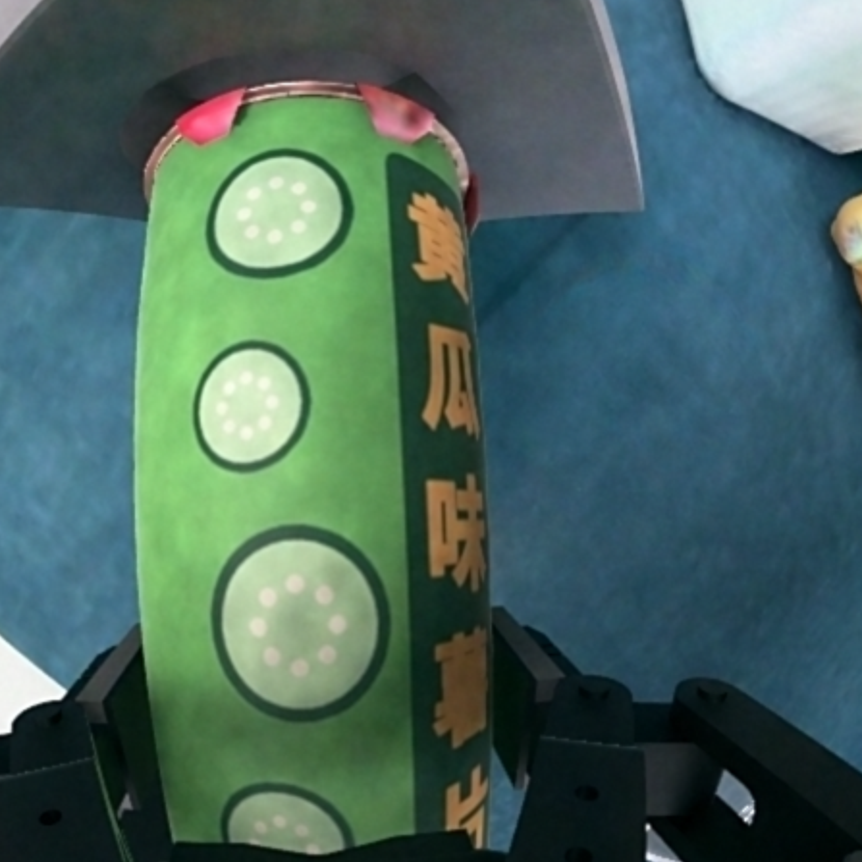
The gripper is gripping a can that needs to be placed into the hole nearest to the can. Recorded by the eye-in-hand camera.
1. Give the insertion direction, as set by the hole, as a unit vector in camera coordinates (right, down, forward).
[-0.05, -0.95, -0.30]
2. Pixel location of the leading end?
[310, 189]
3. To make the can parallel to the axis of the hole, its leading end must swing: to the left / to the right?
left
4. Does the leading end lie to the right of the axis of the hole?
yes
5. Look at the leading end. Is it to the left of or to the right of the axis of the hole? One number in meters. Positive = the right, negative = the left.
+0.004
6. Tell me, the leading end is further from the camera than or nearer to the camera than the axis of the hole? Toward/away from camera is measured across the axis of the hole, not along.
further
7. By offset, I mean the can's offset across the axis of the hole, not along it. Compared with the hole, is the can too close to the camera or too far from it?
Too far
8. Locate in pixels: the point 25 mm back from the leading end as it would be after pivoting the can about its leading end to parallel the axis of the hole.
[315, 297]
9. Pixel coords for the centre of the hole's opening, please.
[290, 136]
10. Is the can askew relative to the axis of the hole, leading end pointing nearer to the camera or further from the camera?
further
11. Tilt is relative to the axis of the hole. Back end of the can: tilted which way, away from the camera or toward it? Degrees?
Toward the camera, 15°
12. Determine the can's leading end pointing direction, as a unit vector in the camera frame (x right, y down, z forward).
[-0.04, -1.00, -0.03]
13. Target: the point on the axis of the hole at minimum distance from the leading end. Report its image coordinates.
[291, 184]
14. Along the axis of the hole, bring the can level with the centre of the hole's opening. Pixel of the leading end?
[309, 142]
